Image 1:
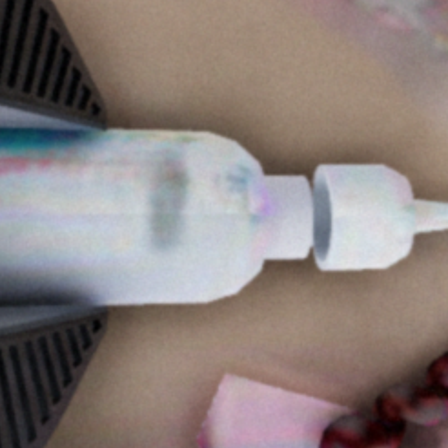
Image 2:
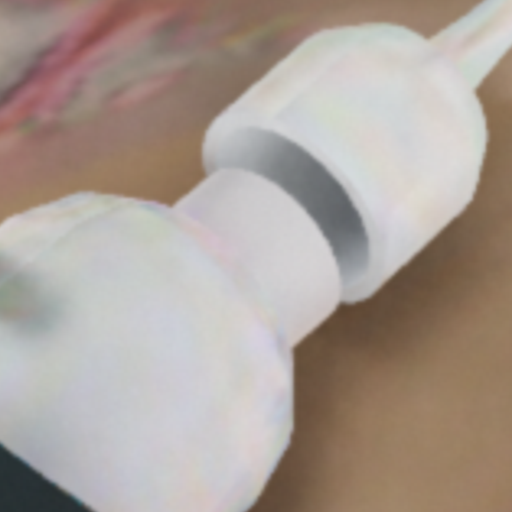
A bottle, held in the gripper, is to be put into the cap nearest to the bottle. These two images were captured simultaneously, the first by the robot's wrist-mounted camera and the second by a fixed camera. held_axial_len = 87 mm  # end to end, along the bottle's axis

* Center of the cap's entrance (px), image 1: [321, 217]
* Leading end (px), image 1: [302, 217]
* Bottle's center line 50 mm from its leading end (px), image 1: [19, 217]
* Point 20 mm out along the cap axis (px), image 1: [213, 218]
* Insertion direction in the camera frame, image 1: [0.94, -0.03, 0.34]
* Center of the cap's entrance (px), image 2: [291, 208]
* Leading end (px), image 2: [270, 245]
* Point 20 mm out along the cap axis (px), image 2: [131, 353]
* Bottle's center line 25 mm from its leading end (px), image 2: [62, 419]
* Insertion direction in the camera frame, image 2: [0.70, -0.64, 0.31]
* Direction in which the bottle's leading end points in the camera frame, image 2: [0.72, -0.61, 0.33]
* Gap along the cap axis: 3 mm
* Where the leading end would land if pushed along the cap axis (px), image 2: [294, 223]
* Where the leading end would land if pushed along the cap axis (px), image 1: [319, 217]
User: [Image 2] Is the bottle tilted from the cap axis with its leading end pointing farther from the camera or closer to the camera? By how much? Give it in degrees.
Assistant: Farther, 1°
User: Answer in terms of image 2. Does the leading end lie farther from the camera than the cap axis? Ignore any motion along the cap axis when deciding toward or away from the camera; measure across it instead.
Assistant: Yes
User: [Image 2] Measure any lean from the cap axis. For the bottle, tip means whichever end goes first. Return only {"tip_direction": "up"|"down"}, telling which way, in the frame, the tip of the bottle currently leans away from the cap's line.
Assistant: {"tip_direction": "down"}
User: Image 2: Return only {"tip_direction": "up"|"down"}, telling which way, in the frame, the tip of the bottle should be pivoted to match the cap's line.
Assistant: {"tip_direction": "up"}
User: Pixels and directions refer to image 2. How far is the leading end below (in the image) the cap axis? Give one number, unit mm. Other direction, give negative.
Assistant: 1
